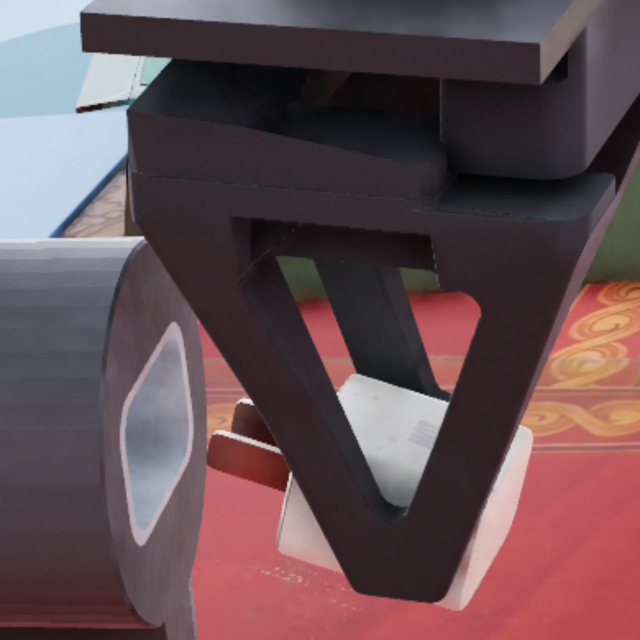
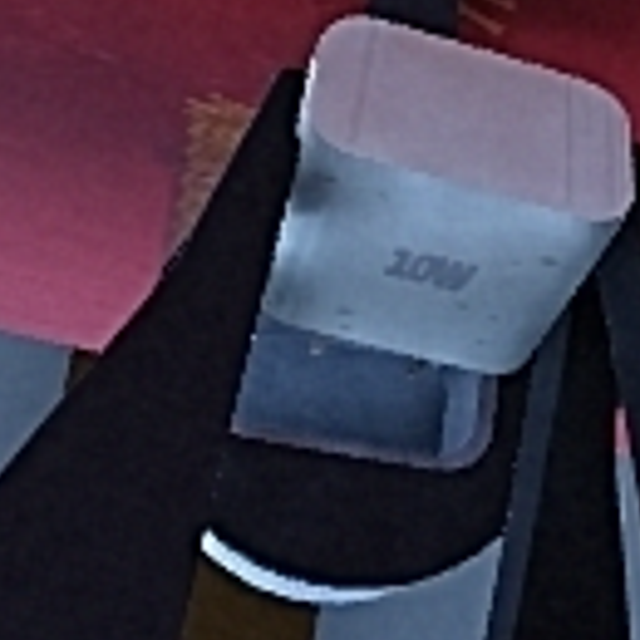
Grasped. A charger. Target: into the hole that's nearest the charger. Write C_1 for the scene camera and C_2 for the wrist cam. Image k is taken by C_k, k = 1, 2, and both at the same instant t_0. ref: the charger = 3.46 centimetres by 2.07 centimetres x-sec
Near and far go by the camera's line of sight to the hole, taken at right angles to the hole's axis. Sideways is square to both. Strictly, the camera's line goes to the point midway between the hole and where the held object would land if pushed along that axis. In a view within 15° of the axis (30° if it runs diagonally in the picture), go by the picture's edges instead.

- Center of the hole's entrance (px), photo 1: (157, 431)
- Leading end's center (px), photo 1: (222, 430)
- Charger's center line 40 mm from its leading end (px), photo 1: (461, 508)
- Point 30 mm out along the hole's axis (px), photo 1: (342, 431)
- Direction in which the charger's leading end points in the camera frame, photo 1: [-0.93, -0.29, 0.23]
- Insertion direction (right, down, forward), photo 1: [-0.96, 0.02, 0.27]
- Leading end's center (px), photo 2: (365, 349)
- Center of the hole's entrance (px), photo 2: (356, 367)
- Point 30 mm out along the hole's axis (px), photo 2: (385, 302)
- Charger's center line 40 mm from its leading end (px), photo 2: (460, 150)
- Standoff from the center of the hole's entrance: 10.6 mm
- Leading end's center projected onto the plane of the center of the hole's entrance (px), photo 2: (356, 369)
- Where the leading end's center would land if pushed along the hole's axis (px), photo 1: (157, 430)
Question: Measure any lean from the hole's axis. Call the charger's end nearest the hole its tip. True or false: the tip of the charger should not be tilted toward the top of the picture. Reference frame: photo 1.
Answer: True
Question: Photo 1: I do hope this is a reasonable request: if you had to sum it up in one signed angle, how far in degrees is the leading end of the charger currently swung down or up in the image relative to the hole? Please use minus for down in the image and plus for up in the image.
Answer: +18°
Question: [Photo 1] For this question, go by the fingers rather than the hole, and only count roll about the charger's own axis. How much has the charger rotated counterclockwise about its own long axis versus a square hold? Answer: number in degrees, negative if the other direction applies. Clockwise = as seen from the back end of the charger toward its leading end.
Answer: -1
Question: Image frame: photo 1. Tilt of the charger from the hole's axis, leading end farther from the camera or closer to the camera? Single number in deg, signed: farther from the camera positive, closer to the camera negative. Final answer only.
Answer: -3
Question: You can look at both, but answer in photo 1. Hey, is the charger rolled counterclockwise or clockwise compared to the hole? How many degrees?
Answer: Clockwise, 2°
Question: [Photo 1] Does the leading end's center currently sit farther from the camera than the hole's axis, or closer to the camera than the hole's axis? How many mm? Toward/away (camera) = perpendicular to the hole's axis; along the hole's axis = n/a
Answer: Closer, 0.1 mm
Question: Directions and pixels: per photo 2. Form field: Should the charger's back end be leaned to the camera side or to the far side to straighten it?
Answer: The back end should be leaned 18° to the camera side.
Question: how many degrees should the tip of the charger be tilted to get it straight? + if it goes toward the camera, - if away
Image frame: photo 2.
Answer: -18°
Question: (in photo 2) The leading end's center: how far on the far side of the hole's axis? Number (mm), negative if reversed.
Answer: -0.2
